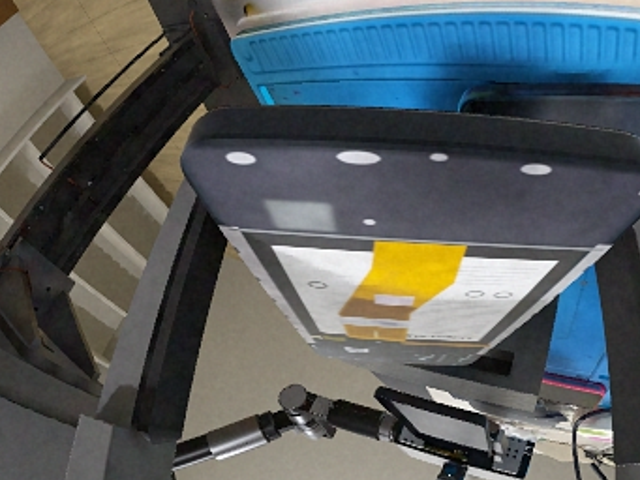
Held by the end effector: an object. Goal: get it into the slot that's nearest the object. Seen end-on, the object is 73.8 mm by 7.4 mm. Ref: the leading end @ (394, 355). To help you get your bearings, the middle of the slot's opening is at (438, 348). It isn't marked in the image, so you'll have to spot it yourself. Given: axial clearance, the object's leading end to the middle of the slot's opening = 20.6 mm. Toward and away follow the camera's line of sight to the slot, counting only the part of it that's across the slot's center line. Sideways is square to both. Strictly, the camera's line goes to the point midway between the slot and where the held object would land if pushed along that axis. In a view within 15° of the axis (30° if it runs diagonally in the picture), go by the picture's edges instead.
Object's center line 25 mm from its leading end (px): (396, 346)
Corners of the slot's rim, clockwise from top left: (376, 321), (515, 352), (509, 376), (367, 342)
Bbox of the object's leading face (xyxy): [326, 343, 461, 365]
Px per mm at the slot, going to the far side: 1.7
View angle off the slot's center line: 23°
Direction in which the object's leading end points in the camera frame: [0.02, 0.49, 0.87]
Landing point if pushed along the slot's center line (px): (403, 368)
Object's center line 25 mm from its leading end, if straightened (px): (380, 336)
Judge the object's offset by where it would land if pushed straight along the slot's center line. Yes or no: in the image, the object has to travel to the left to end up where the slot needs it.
No
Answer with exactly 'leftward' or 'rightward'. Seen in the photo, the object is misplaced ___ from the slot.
leftward
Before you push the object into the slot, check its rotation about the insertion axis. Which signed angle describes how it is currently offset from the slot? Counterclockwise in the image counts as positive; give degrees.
+17°
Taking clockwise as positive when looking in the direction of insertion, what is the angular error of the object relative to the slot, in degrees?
-17°
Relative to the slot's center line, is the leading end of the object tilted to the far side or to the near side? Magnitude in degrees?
17° to the far side
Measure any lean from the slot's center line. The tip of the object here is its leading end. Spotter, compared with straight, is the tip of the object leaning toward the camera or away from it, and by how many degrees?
Away from the camera, 17°
